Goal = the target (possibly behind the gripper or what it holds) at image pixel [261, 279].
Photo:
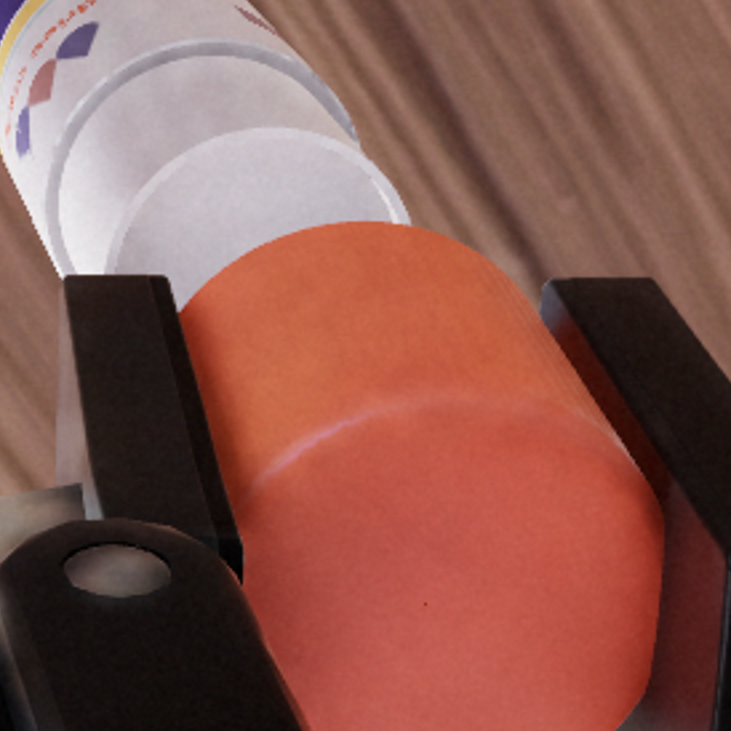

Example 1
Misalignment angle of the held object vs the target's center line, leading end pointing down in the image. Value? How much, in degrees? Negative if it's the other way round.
-1

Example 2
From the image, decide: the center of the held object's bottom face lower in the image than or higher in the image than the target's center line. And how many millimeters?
higher, 1.2 mm

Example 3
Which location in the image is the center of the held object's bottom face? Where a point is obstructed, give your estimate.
(349,415)

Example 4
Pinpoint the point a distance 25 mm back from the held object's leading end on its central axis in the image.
(438,609)

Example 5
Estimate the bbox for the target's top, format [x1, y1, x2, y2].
[103, 126, 417, 427]

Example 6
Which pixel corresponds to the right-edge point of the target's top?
(418,274)

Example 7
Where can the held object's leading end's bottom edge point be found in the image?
(336,602)

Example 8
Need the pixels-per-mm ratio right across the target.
13.2

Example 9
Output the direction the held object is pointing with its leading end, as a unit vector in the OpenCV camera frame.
[-0.01, -0.32, 0.95]

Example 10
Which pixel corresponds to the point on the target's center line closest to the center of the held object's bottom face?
(366,432)

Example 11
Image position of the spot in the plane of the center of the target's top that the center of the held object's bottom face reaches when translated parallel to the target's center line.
(246,265)

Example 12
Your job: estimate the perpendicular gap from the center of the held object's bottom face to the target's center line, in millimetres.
1.6 mm
